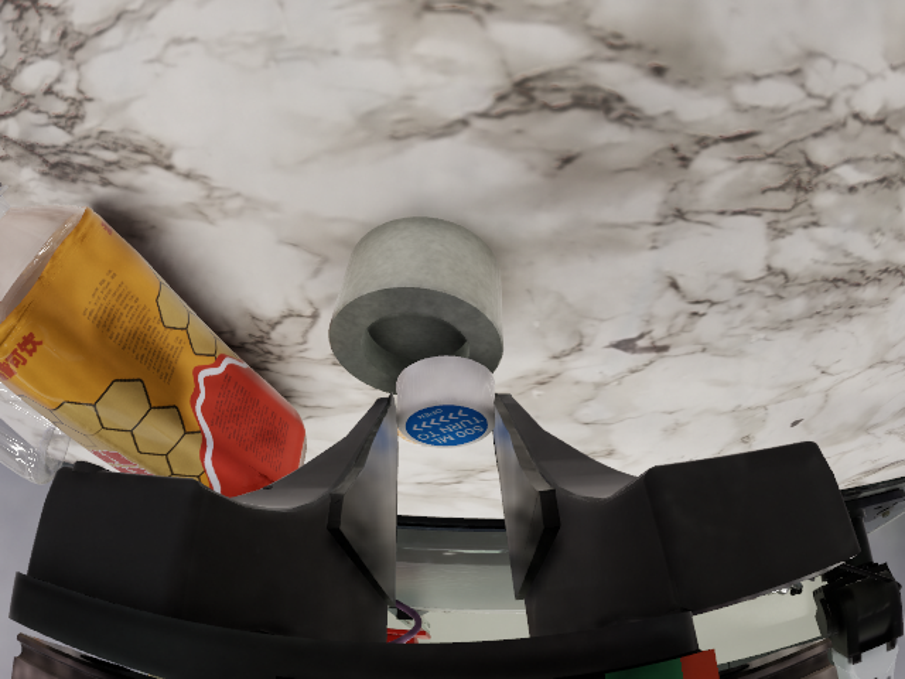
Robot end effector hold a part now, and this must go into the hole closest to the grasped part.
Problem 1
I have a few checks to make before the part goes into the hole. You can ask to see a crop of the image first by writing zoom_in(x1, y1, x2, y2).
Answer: zoom_in(290, 260, 570, 540)
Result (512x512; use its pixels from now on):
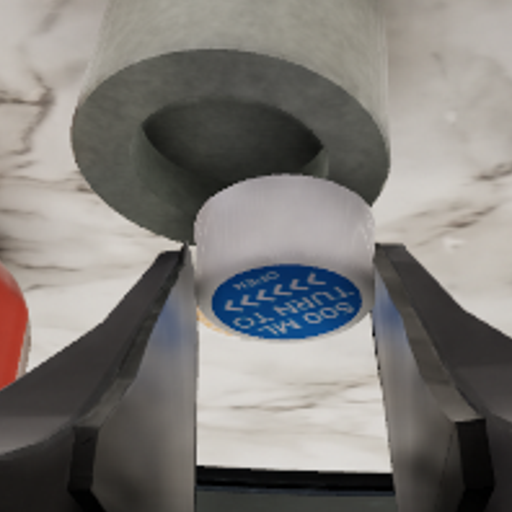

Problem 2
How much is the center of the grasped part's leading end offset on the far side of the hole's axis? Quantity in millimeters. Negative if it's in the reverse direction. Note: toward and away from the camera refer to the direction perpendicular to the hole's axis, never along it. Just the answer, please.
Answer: +14

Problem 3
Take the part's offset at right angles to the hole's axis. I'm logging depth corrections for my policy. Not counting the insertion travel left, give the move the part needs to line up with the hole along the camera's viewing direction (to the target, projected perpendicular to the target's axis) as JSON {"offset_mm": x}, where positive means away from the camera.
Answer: {"offset_mm": -14}

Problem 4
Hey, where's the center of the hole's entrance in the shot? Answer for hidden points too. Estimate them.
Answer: [228, 164]

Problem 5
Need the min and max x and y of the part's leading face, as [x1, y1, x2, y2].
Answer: [194, 173, 374, 277]

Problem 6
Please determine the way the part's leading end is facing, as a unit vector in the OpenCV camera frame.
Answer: [-0.03, -0.76, 0.65]

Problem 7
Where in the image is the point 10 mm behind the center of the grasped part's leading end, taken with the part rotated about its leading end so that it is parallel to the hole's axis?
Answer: [281, 279]

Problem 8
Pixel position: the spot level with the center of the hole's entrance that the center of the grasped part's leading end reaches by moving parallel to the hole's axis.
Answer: [285, 219]

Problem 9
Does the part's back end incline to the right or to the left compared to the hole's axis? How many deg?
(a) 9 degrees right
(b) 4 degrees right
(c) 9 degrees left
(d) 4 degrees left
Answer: b

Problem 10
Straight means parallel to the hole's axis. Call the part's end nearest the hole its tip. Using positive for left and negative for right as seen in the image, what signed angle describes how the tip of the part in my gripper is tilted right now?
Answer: 4°

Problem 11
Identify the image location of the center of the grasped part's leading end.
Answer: [285, 229]

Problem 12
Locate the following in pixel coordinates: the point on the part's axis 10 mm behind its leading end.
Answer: [286, 279]

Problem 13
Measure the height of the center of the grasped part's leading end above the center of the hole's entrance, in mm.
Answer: 2 mm

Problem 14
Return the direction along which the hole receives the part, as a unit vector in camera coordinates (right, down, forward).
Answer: [0.04, -0.76, 0.65]

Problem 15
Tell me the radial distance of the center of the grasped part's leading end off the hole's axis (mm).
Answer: 17 mm
